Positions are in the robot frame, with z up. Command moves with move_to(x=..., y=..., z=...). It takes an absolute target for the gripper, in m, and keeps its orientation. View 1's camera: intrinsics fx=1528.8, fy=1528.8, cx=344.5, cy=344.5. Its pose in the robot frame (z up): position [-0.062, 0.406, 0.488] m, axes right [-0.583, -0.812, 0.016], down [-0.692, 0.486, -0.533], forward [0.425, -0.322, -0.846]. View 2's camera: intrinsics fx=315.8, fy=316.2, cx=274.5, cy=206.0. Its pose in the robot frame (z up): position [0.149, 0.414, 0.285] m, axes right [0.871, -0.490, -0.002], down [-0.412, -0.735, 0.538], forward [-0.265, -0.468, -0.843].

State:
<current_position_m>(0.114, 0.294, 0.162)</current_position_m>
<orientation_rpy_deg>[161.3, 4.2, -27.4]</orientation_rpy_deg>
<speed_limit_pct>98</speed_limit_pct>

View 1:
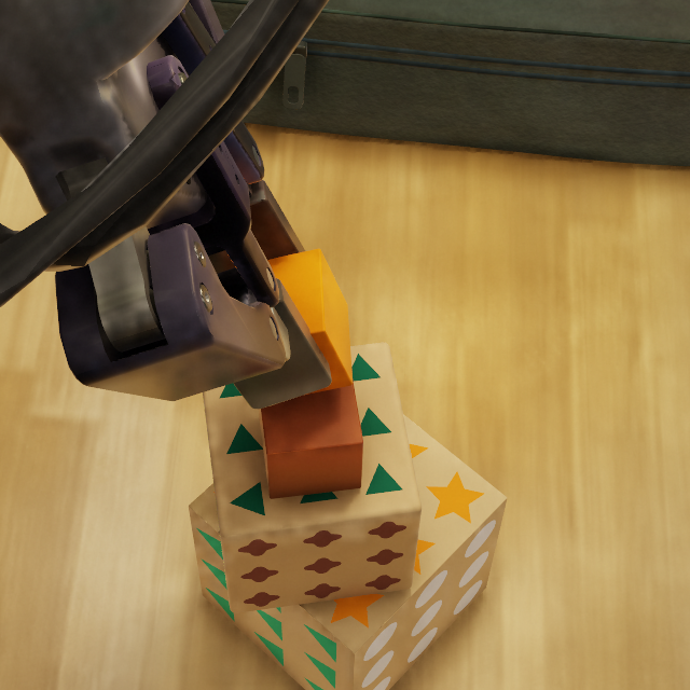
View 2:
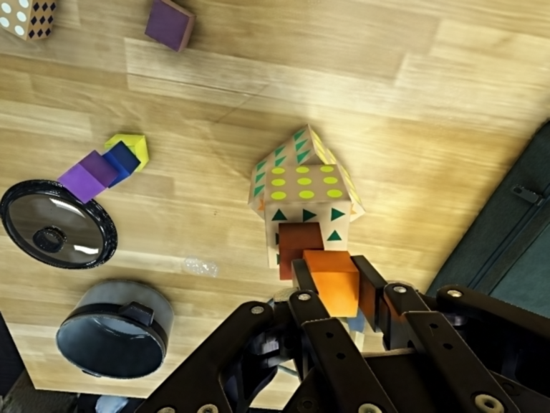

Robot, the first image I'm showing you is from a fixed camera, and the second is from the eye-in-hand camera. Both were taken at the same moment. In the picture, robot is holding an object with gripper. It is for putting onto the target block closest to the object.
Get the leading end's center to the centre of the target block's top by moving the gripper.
move_to(x=0.103, y=0.300, z=0.157)
